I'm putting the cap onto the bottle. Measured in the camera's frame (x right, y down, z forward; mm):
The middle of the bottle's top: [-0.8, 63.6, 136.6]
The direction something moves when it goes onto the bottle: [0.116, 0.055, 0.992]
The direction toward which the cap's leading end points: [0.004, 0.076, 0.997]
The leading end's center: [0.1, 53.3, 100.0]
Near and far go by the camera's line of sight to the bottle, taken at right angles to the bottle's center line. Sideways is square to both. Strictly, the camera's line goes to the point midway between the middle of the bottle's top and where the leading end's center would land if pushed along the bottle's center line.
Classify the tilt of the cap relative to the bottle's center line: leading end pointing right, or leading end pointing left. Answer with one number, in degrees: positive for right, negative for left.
-6
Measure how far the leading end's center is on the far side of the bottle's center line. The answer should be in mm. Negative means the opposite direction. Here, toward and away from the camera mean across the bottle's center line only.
-9.3
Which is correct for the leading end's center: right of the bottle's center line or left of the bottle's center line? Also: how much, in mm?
Right, 2.9 mm
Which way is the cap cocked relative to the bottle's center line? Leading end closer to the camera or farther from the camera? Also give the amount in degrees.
Farther, 3°
